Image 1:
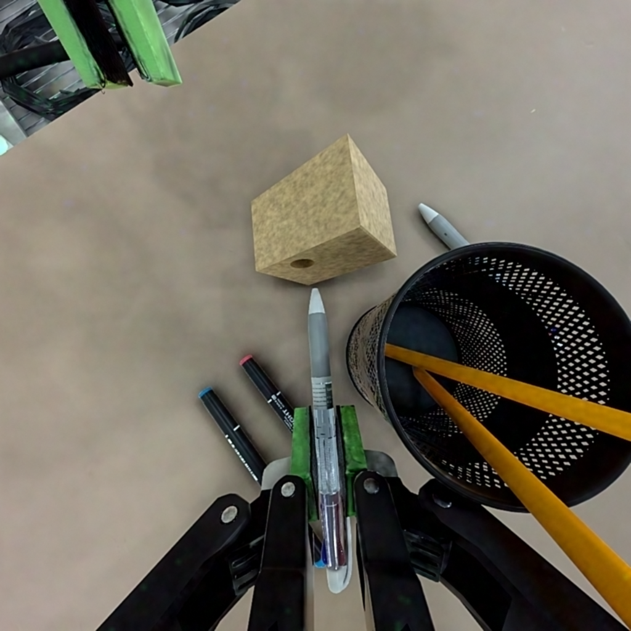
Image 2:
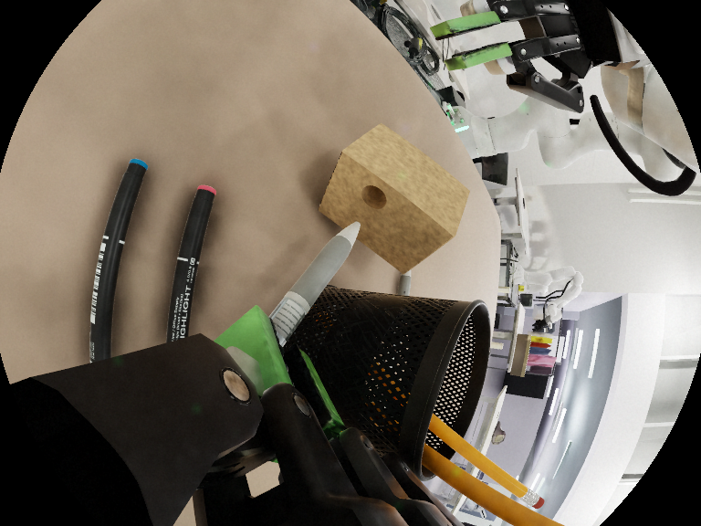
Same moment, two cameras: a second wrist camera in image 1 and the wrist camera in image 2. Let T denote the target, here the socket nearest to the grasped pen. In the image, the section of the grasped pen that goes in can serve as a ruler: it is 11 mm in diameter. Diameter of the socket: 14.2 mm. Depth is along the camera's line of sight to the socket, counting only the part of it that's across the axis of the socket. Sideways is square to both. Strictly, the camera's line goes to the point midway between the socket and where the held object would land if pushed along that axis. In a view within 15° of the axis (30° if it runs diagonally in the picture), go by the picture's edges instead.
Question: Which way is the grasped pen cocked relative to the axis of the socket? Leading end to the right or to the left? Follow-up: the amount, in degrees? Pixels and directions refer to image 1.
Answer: right, 2°

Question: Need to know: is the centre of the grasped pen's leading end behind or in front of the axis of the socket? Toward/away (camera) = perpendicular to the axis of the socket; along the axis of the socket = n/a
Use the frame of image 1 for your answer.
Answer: behind

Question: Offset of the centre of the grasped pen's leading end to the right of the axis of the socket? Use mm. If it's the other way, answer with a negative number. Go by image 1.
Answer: 5.9

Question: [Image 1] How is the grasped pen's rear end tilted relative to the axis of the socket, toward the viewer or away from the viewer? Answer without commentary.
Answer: toward

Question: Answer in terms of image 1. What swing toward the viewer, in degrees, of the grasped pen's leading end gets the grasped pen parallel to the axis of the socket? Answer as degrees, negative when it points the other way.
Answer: 4
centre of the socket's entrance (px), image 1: (302, 263)
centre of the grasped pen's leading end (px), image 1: (315, 288)
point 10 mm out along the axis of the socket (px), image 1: (304, 280)
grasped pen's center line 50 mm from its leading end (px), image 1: (320, 376)
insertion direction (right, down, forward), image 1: [-0.10, -0.98, 0.15]
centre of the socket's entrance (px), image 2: (373, 197)
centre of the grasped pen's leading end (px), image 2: (357, 224)
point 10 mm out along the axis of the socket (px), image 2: (364, 208)
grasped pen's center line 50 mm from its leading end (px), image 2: (299, 299)
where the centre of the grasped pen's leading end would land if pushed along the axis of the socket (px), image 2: (370, 207)
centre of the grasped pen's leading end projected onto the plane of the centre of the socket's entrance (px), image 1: (312, 266)
